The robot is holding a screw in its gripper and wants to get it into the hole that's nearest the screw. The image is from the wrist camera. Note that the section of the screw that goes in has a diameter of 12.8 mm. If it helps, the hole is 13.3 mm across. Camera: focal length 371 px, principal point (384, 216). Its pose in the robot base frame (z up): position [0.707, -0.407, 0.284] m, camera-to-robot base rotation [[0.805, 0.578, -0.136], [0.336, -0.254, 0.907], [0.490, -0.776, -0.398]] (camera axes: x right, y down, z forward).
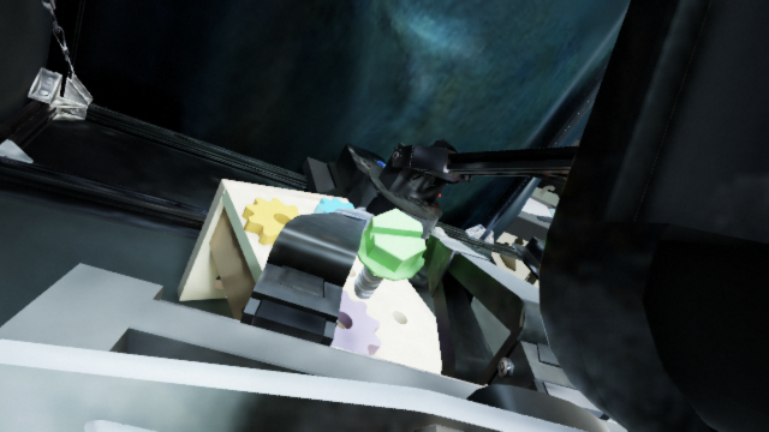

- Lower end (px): (363, 290)
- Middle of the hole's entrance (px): (342, 319)
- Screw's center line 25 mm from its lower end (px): (376, 270)
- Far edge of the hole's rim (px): (346, 313)
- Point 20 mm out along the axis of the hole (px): (358, 296)
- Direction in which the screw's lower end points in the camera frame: [-0.32, 0.57, 0.75]
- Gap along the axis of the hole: 25.5 mm
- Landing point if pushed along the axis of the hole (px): (342, 320)
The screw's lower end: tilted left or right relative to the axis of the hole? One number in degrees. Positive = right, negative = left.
0
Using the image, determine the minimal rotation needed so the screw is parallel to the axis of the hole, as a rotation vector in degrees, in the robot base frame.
[-26, -2, 0]
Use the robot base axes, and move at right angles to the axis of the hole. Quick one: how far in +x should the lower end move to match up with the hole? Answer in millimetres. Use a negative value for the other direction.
-0.4
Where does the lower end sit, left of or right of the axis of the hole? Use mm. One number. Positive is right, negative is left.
0.4
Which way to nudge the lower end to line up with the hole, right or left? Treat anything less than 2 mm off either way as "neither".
neither
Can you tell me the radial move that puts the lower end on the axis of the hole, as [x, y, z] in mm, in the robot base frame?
[-0.4, 0.4, 0.0]
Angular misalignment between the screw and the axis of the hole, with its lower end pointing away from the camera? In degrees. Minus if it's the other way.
26
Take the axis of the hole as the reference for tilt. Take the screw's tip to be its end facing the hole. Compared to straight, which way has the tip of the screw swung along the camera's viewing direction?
Away from the camera
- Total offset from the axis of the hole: 0.6 mm
